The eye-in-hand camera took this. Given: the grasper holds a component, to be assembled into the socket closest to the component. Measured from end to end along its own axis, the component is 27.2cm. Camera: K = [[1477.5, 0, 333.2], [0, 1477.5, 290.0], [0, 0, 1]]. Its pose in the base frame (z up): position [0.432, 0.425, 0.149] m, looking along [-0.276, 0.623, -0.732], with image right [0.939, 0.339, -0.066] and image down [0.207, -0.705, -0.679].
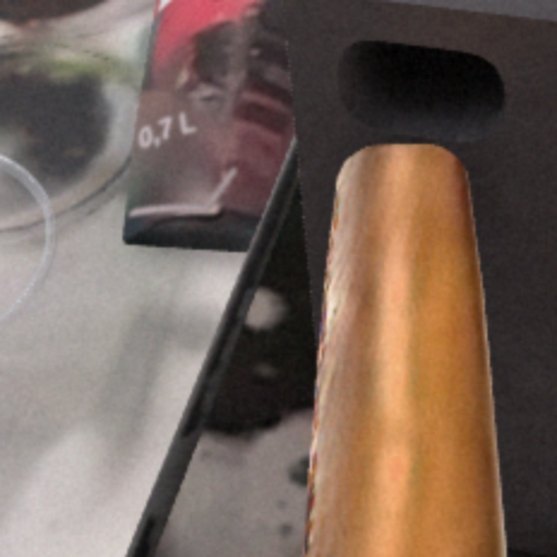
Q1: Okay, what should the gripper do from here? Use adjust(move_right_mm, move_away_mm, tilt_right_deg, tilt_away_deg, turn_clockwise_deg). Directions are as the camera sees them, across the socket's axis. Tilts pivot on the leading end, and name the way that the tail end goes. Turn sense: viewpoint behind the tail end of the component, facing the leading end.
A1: adjust(-0.9, -2.9, -14, 1, 0)
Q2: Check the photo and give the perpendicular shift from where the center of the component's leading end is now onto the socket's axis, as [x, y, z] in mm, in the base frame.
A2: [-0.1, 0.0, 3.0]
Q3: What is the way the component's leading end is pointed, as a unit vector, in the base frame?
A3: [-0.31, 0.95, 0.05]
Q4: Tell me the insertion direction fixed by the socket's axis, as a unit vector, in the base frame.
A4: [-0.08, 1.00, 0.00]
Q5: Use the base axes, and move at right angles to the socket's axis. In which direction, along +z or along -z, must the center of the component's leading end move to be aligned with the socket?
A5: +z
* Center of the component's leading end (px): (402, 174)
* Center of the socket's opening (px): (420, 93)
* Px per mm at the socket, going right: 11.7
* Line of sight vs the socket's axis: 41.7°
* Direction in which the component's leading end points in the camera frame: [0.03, -0.77, 0.64]
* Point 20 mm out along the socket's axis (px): (361, 258)
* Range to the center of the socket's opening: 12.7 cm
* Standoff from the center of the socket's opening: 7.1 mm
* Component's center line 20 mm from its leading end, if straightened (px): (340, 353)
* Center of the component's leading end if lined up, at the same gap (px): (400, 147)
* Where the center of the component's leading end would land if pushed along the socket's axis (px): (422, 120)
